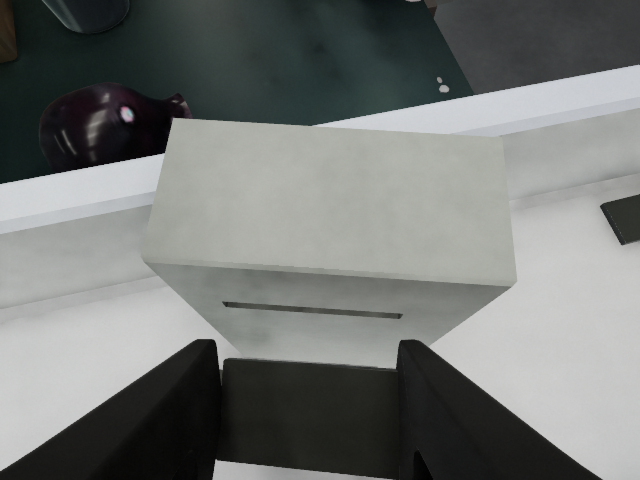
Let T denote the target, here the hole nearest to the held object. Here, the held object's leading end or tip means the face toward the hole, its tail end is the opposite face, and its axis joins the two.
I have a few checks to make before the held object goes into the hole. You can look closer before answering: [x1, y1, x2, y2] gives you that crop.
[110, 130, 460, 480]
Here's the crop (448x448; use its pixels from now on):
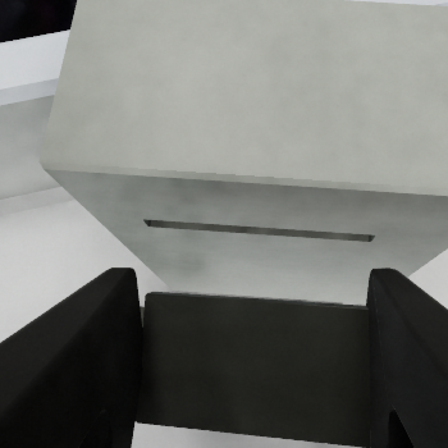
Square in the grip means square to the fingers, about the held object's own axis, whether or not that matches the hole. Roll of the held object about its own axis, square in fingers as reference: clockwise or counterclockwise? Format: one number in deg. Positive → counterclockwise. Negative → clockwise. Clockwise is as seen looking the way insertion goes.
10
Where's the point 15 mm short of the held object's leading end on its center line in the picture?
[251, 430]
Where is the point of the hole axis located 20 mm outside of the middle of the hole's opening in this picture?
[245, 402]
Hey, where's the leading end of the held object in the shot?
[257, 299]
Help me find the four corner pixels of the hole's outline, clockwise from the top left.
[142, 219], [376, 235], [371, 242], [148, 226]
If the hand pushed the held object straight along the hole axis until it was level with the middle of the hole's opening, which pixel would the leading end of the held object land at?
[262, 231]
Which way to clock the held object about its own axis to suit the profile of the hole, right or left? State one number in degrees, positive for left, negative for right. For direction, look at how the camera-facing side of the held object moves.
-9
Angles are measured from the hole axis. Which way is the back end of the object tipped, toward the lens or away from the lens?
Away from the lens
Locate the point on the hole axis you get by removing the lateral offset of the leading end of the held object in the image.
[253, 299]
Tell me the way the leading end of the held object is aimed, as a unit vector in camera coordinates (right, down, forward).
[0.05, -0.99, 0.16]
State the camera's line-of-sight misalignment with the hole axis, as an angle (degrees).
76 deg
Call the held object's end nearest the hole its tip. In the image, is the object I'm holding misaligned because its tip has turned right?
No
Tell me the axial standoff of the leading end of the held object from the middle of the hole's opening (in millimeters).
8.5 mm
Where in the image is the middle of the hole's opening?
[258, 230]
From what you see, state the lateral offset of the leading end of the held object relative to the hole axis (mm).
0.5 mm
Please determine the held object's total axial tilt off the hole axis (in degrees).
13 deg
